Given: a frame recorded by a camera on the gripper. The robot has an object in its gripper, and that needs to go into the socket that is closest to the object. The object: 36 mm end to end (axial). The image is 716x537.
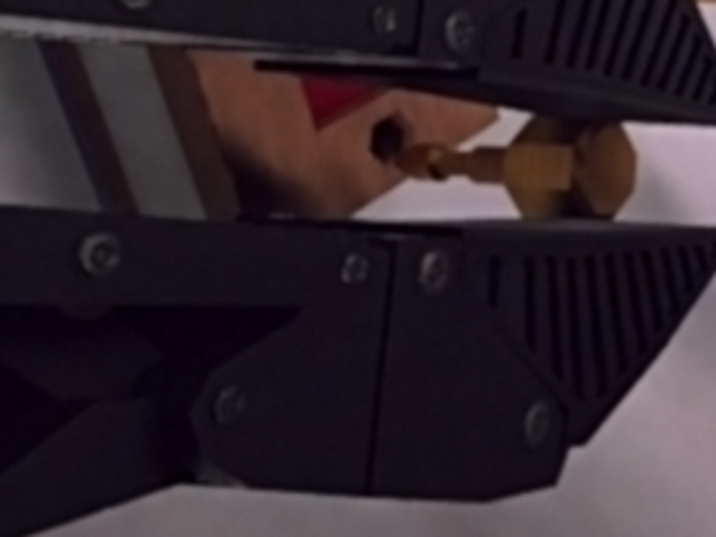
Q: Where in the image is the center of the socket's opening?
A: [392, 141]
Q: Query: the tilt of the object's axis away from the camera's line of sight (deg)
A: 48
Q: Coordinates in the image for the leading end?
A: [398, 160]
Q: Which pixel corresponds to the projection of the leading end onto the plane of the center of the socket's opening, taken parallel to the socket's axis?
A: [361, 158]
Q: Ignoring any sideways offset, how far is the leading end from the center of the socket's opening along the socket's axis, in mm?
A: 6.5 mm
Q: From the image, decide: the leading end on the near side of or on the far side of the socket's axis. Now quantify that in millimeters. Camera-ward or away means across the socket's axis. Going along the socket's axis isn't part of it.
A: 5.8 mm to the near side
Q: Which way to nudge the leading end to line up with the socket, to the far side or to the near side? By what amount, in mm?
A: 5.8 mm to the far side
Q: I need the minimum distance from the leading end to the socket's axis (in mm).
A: 6.5
